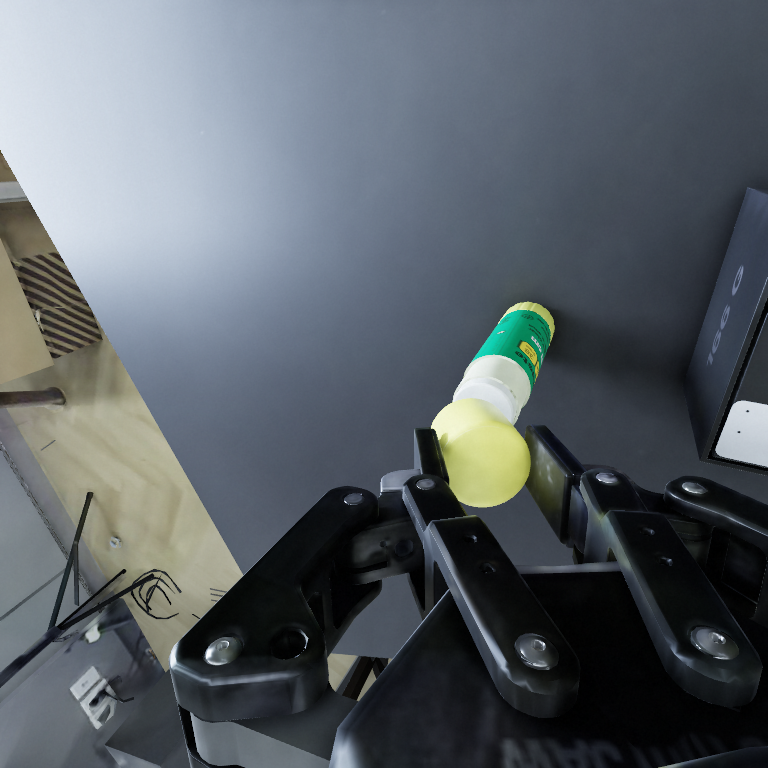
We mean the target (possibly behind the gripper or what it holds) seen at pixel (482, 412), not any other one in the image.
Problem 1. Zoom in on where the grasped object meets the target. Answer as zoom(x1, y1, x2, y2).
zoom(390, 340, 570, 520)
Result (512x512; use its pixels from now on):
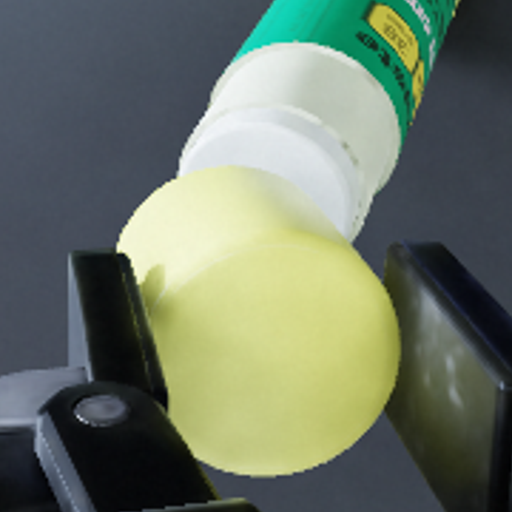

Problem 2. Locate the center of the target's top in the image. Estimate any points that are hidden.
(262, 204)

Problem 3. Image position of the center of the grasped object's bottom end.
(226, 275)

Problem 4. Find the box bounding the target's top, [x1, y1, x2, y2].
[175, 122, 353, 283]

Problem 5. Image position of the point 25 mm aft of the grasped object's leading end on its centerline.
(264, 346)

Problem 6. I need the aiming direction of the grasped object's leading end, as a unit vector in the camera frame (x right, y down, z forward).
[-0.01, -0.23, 0.97]

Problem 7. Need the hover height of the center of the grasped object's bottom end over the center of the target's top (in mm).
11.6 mm

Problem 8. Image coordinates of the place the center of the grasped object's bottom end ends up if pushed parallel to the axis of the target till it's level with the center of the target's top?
(247, 234)

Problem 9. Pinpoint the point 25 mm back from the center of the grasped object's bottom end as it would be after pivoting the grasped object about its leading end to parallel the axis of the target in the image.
(172, 377)

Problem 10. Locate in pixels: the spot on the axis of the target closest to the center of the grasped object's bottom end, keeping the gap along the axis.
(241, 244)

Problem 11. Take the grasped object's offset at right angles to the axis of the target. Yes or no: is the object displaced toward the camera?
No

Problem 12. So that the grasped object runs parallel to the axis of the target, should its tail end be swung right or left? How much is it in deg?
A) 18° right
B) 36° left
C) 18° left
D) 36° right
C

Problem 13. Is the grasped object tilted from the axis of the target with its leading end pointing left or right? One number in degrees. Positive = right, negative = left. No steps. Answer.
-18

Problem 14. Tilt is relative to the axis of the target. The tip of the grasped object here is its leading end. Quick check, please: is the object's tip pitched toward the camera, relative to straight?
No

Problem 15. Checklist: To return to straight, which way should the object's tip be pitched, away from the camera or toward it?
The tip should be pitched 21° toward the camera.
